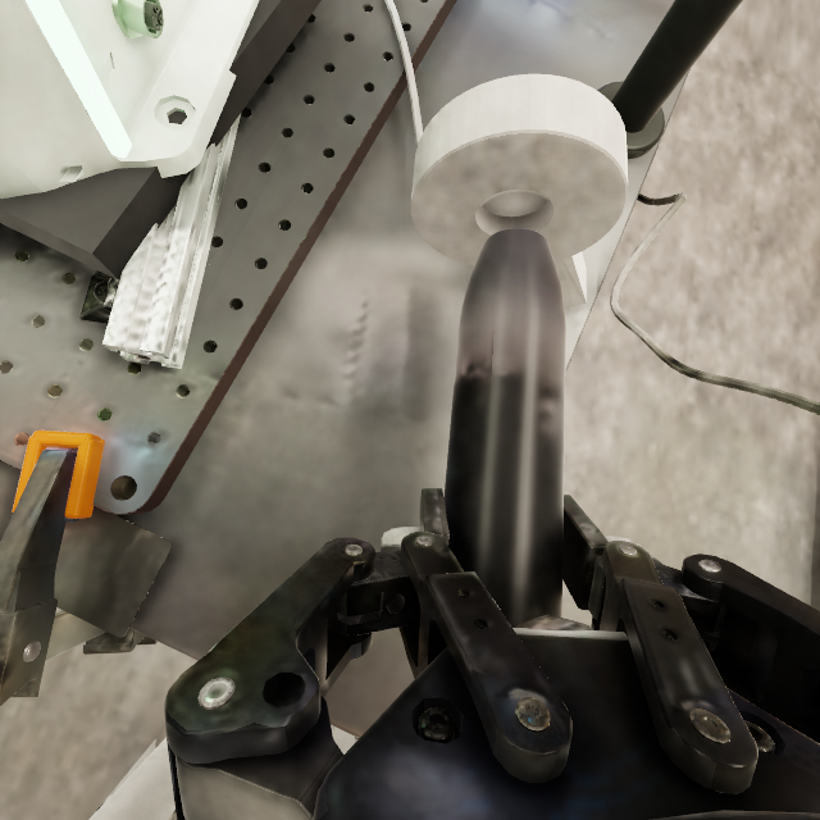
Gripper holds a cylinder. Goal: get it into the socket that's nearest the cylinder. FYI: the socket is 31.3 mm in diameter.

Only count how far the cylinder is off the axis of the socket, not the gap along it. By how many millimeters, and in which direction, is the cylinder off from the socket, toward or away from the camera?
5.0 mm toward the camera
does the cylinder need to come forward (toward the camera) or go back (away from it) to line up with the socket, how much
back, 5.0 mm
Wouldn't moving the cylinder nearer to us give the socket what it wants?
No
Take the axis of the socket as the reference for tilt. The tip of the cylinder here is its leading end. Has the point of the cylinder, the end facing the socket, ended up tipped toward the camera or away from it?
Away from it
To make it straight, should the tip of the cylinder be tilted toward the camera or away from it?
The tip should be tilted 2° toward the camera.
